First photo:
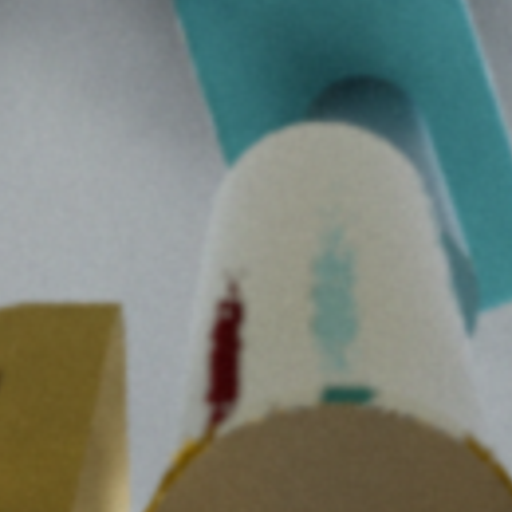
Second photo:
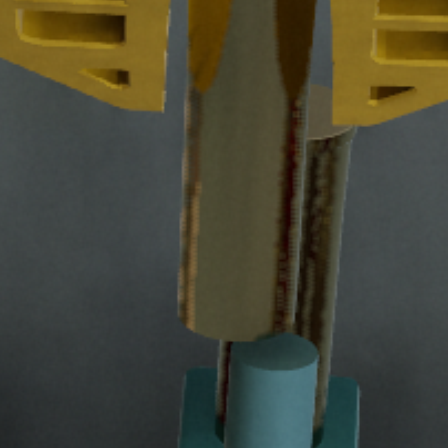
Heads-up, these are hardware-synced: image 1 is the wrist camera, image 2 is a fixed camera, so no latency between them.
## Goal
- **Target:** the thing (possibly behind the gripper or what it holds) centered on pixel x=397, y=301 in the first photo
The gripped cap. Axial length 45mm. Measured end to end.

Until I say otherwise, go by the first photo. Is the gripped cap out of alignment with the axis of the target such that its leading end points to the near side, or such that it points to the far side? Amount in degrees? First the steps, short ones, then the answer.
Leading end at [323, 233]
30 mm back along its center line: [331, 446]
If it were straight, that would be at [346, 441]
The difference has a component of 3.1 px to the far side
At about 24.0 px/mm, that's 3.1 / 24.0 = 0.1 mm
Its rear end leans asin(0.1 / 30) = 0° that way
=> 0 degrees

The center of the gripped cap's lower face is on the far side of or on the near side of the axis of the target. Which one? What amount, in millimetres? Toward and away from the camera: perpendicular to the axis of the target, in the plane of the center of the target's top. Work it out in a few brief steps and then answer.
The first photo: leading end at [323, 233], target at [397, 301]
The second photo: leading end at [236, 314], target at [274, 350]
Let g be the gap along the axis, d the offset away from the first photo's camera, and s the offset to the right in the first photo
s ≈ -3.5 mm
In the first photo it looks -4.3 mm out along the axis: 0.31 g + 0.95 d + 0.04 s = -4.3
In the second photo it looks 3.5 mm out along the axis: 0.89 g - 0.44 d + 0.09 s = 3.5
Solving: g = 1.8 mm, d = -5.0 mm
=> Near side, 5.0 mm

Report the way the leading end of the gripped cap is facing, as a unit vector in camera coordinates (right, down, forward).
[0.01, -0.04, 1.00]

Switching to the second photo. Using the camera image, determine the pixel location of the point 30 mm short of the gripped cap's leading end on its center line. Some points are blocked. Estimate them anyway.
[249, 59]

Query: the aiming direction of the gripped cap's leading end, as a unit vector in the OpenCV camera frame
[-0.07, 0.89, 0.46]

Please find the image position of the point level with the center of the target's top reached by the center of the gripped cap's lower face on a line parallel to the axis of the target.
[235, 329]

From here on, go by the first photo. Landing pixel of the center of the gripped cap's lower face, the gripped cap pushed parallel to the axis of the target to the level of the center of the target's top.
[322, 224]

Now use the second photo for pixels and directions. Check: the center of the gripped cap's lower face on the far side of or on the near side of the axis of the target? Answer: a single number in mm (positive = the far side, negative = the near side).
4.2

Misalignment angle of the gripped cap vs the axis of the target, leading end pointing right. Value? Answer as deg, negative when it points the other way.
1

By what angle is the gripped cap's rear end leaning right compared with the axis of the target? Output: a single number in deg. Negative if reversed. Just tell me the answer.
-1
